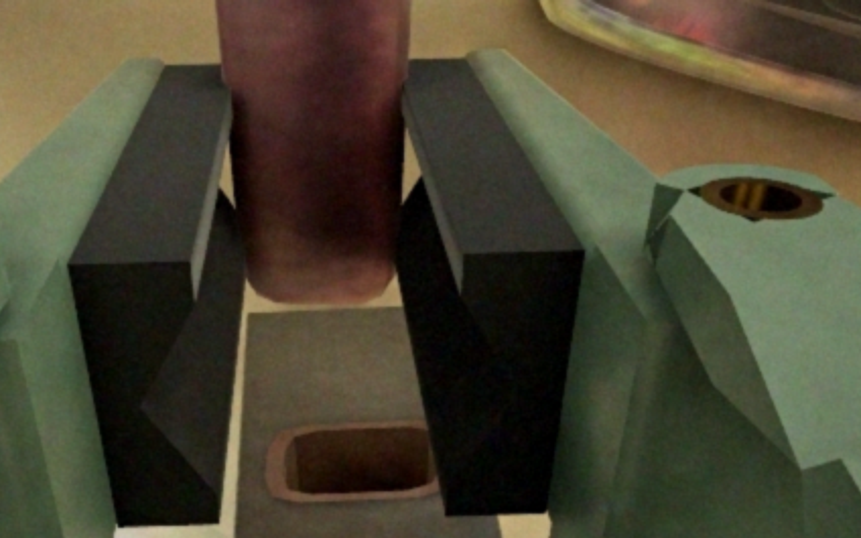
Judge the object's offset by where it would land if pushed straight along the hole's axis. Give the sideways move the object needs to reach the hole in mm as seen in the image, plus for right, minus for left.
+3.9 mm

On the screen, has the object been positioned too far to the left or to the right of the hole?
It has been positioned too far to the left.

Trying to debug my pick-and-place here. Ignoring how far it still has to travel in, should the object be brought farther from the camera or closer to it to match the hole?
Closer

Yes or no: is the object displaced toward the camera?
No

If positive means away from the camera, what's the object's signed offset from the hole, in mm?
+5.3 mm
